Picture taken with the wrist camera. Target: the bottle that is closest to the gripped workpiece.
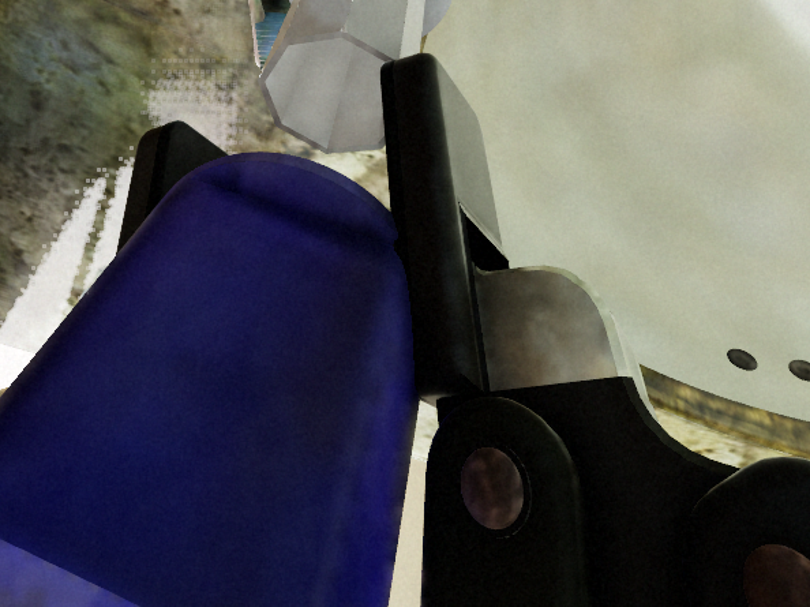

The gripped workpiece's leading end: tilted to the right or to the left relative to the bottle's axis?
right

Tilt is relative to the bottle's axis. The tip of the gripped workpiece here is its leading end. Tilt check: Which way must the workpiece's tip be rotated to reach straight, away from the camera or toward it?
The tip must be rotated 13.4° toward the camera.

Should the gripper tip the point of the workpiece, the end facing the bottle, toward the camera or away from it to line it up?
Toward the camera

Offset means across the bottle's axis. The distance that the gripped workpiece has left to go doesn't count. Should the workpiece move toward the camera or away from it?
toward

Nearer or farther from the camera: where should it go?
nearer
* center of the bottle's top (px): (333, 96)
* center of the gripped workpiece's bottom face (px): (281, 286)
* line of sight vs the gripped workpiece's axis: 43.2°
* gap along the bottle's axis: 27.2 mm
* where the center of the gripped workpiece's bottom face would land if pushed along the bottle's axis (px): (325, 127)
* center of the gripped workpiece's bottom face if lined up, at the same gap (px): (291, 251)
